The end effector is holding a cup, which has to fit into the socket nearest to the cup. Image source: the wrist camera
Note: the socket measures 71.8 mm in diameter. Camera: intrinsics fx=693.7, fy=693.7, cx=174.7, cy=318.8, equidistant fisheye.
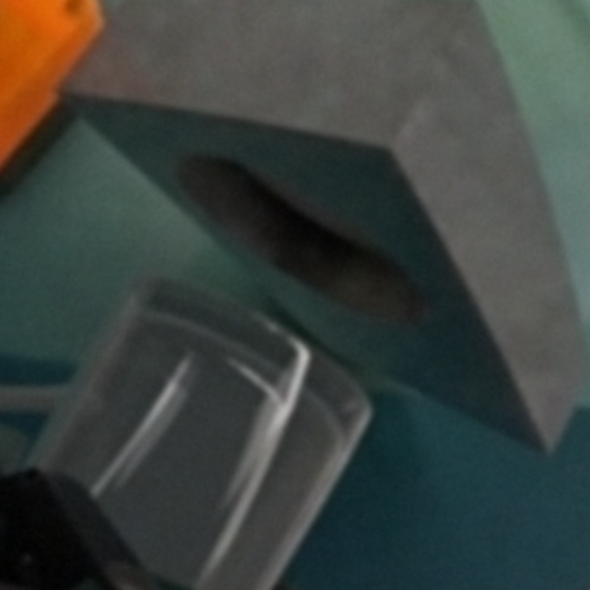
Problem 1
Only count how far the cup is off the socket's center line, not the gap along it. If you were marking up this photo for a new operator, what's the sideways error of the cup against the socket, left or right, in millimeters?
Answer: Right, 3.7 mm
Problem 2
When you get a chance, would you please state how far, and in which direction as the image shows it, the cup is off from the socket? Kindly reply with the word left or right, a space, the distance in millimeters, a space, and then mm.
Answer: right 3.7 mm
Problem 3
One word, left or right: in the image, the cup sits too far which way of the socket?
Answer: right
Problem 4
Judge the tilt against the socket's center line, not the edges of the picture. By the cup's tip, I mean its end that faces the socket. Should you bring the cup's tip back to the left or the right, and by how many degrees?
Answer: The right, 2.7°
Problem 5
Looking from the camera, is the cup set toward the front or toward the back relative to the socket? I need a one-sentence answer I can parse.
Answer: It is set toward the back.
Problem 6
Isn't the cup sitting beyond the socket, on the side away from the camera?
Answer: Yes
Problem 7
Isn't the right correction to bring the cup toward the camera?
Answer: Yes
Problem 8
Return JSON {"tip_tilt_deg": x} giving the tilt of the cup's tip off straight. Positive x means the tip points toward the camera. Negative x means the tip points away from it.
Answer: {"tip_tilt_deg": -7.7}
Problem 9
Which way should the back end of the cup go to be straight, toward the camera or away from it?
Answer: Away from the camera, by 7.7°.
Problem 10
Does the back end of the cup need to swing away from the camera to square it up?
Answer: Yes
